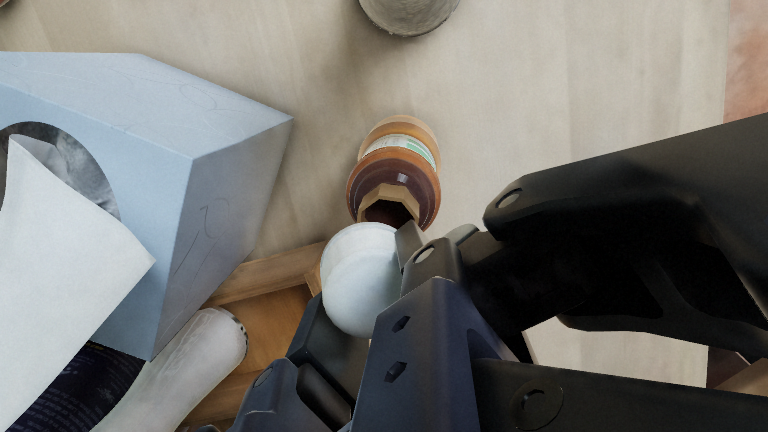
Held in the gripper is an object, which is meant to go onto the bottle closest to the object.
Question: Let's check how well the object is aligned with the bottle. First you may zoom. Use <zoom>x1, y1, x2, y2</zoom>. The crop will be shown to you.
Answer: <zoom>270, 150, 440, 320</zoom>
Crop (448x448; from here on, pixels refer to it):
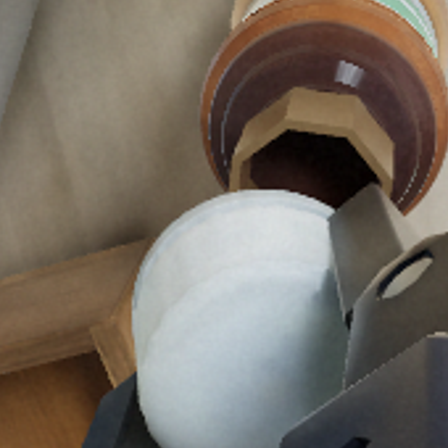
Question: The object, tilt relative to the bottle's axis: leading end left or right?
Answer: Left
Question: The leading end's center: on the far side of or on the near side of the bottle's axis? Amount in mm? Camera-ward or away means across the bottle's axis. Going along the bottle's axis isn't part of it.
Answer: Far side, 3.2 mm
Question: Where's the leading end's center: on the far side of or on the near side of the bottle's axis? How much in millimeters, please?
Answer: Far side, 3.2 mm
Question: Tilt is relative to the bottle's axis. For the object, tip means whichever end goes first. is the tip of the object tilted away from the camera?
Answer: yes
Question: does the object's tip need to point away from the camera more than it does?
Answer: no
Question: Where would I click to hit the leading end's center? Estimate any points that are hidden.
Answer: (259, 307)
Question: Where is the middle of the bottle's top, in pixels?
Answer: (308, 199)
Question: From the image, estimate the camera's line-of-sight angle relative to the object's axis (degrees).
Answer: 26 degrees
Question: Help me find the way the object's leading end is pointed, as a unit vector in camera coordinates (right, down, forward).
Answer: [-0.11, -0.32, 0.94]
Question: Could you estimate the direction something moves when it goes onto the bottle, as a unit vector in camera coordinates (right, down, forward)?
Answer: [0.08, -0.35, 0.93]
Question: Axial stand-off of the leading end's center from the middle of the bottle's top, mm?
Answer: 28.6 mm
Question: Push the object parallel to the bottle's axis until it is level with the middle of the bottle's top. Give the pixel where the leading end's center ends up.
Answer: (283, 215)
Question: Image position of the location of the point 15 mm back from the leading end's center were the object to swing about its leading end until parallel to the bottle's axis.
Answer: (242, 372)
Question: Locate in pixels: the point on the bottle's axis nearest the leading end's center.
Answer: (289, 289)
